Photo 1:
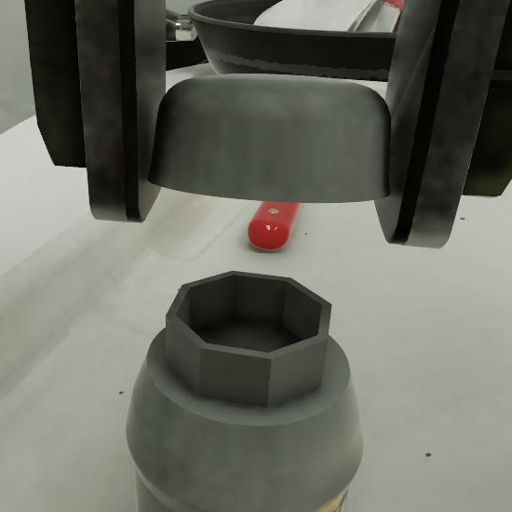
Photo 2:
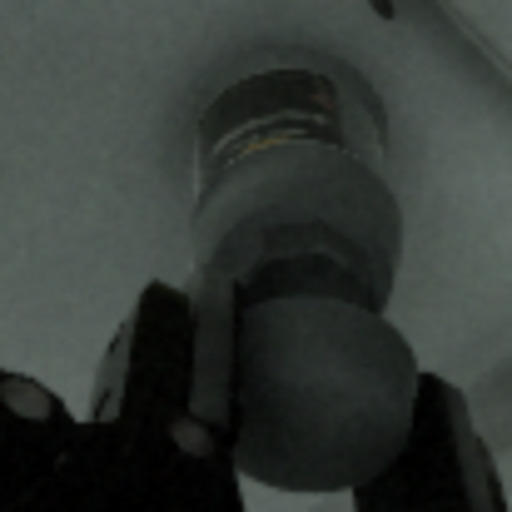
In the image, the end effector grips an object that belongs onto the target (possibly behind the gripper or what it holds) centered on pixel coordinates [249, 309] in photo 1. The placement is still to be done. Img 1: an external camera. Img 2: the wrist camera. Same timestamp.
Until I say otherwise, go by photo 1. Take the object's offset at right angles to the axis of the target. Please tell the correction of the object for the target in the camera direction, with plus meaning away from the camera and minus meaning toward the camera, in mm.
+1.5 mm

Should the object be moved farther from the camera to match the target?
Yes

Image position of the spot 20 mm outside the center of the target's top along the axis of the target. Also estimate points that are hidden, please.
(258, 181)

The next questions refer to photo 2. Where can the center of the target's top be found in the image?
(303, 311)

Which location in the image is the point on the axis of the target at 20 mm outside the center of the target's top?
(311, 384)

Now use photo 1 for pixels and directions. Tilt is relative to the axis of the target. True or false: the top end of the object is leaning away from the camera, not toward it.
True

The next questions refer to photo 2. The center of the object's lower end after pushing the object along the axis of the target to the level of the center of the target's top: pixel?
(302, 301)

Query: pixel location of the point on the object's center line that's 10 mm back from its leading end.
(306, 428)

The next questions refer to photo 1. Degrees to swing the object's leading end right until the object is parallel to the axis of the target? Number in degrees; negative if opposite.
1

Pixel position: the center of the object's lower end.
(265, 183)

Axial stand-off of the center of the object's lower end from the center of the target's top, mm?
20.4 mm

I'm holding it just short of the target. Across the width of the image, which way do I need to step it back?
To the left.

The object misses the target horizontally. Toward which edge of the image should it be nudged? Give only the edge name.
left

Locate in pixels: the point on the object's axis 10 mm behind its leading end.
(272, 103)

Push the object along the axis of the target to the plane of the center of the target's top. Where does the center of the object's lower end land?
(256, 315)

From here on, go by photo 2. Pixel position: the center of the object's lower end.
(311, 376)

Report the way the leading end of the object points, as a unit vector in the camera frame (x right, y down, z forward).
[0.04, -0.70, 0.71]

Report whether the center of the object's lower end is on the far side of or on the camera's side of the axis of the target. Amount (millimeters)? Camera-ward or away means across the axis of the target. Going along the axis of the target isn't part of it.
camera's side, 1.8 mm
